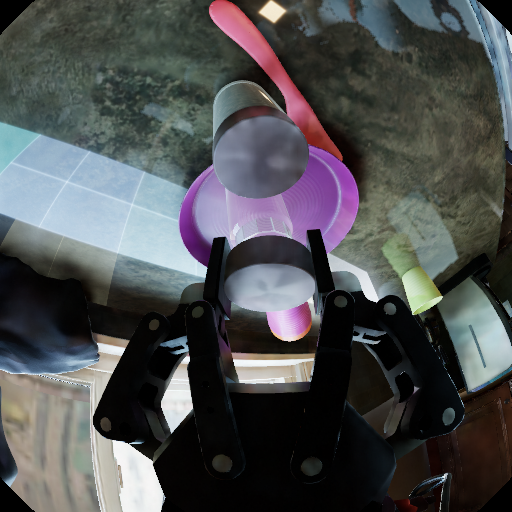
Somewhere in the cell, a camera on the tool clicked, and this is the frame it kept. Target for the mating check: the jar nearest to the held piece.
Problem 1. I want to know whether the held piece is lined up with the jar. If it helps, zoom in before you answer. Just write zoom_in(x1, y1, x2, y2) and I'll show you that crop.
zoom_in(150, 90, 340, 280)
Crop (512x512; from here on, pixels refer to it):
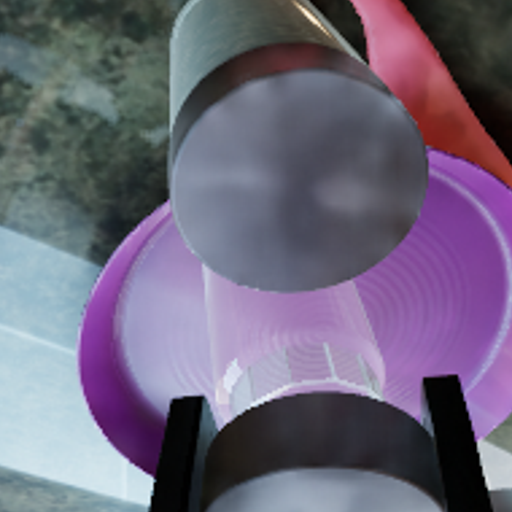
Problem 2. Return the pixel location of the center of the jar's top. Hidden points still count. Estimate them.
[311, 433]
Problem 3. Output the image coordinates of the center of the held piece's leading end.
[321, 473]
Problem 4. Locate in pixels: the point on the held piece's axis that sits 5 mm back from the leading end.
[322, 495]
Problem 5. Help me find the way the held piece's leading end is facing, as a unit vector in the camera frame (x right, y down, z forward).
[0.01, -0.76, 0.64]
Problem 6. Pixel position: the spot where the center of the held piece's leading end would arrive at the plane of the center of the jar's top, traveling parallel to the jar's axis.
[299, 376]
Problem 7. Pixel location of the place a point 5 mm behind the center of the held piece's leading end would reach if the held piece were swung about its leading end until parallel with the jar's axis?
[326, 496]
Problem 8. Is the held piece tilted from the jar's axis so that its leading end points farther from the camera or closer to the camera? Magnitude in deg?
Farther, 4°
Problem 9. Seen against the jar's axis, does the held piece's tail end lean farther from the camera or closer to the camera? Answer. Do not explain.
Closer
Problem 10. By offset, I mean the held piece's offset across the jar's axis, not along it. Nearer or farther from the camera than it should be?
nearer
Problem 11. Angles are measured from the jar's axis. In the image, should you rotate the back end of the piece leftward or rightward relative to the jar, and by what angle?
Rightward, 8°
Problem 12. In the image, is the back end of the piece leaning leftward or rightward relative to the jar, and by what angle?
Leftward, 8°
